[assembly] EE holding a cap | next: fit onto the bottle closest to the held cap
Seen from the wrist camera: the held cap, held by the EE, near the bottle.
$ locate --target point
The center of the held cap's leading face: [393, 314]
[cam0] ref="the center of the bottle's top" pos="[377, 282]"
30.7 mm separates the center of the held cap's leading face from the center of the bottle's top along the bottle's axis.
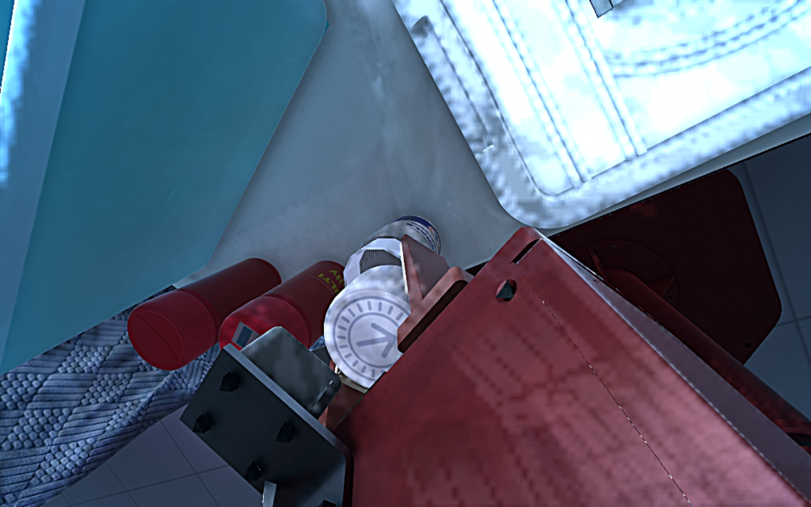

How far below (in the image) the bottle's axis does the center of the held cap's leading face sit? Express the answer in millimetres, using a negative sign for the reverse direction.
+3

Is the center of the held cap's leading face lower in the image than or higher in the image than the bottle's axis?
lower
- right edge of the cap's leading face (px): [445, 320]
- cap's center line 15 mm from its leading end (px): [383, 330]
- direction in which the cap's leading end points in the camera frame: [0.24, -0.25, 0.94]
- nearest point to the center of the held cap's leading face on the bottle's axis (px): [356, 305]
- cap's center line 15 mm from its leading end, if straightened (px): [383, 331]
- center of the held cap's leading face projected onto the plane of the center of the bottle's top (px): [409, 289]
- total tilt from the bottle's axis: 1°
